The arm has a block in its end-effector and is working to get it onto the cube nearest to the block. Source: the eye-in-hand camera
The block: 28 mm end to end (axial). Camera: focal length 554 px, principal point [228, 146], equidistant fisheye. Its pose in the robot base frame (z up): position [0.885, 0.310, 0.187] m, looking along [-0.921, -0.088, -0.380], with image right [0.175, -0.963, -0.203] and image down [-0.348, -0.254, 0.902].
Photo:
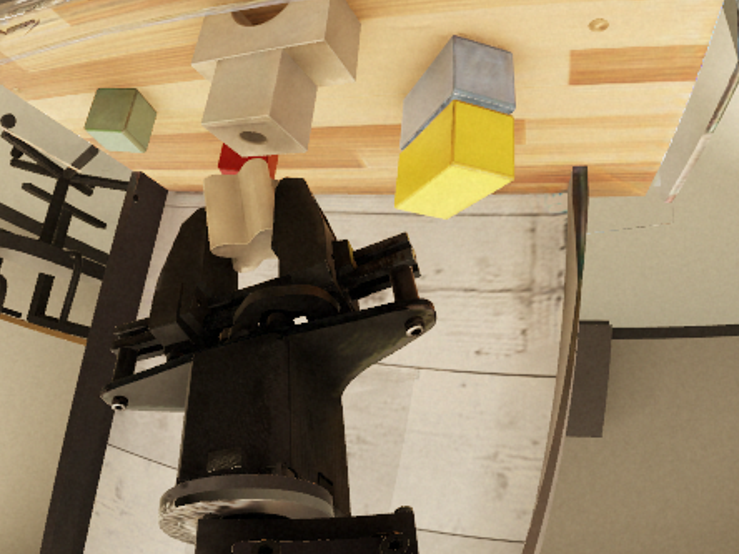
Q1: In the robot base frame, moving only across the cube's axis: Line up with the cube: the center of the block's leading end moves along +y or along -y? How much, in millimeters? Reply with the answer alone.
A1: 0.0 mm
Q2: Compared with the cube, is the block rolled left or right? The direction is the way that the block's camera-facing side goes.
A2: Right
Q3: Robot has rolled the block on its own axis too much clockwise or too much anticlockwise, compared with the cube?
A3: clockwise
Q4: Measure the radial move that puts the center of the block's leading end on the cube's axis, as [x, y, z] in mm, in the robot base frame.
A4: [0.0, 0.0, 0.0]
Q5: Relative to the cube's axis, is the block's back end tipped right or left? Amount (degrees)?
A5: Right, 17°
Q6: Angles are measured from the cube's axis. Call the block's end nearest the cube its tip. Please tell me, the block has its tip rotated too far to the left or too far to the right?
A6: Too far to the left.
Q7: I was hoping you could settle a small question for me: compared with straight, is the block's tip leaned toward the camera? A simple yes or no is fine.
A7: No
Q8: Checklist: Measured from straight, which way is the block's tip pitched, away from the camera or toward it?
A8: The tip is pitched 17° away from the camera.
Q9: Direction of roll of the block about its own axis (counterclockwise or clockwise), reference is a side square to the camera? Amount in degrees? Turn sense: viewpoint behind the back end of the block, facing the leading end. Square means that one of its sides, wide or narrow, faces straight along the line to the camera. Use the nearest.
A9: Counterclockwise, 21°
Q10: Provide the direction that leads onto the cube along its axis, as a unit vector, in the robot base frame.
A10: [0.00, 0.00, -1.00]
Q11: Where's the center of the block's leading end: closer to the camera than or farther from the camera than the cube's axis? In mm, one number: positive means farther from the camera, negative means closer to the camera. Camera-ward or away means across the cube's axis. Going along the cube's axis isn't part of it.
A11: 0.0
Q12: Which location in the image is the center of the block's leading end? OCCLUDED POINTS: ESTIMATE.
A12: [245, 183]
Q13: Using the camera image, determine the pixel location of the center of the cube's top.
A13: [254, 139]
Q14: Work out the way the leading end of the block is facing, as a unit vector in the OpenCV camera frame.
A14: [-0.12, -0.78, 0.62]
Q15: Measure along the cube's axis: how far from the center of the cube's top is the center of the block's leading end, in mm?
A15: 17.7 mm
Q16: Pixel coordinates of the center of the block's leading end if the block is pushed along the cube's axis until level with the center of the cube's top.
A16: [254, 139]
